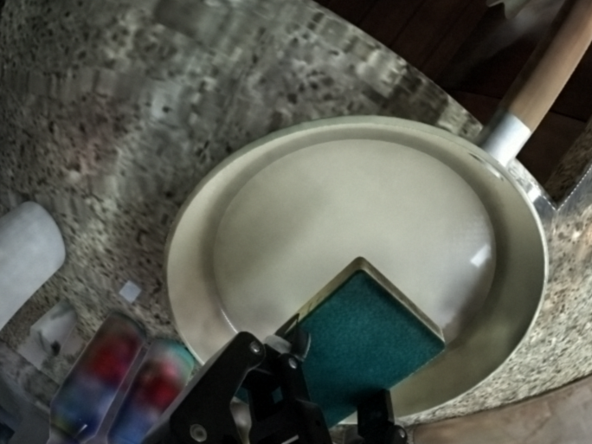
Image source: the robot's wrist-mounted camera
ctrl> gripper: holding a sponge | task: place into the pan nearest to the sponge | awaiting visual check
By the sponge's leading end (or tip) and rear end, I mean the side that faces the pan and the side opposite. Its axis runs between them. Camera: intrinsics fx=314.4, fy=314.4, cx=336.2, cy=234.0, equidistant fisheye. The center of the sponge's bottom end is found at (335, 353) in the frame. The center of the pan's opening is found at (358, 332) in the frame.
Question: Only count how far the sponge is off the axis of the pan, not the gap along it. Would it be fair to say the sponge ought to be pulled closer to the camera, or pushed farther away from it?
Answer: pushed
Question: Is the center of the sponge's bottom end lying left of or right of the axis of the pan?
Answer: left
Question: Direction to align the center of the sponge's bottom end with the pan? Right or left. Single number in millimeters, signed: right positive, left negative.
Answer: +14.8
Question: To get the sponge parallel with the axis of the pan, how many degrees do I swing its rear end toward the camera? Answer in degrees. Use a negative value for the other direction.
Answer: -10
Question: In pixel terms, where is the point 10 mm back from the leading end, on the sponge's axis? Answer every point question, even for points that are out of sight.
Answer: (335, 364)
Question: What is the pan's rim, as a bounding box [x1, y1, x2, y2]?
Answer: [166, 123, 543, 422]
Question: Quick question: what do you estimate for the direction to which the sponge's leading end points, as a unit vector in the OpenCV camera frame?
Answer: [0.01, -0.33, 0.95]
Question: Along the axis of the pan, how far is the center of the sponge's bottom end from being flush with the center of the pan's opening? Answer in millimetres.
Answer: 30.9 mm
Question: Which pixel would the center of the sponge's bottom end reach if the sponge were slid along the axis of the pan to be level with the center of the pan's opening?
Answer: (336, 318)
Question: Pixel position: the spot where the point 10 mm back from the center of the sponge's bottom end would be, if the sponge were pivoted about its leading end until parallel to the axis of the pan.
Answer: (335, 366)
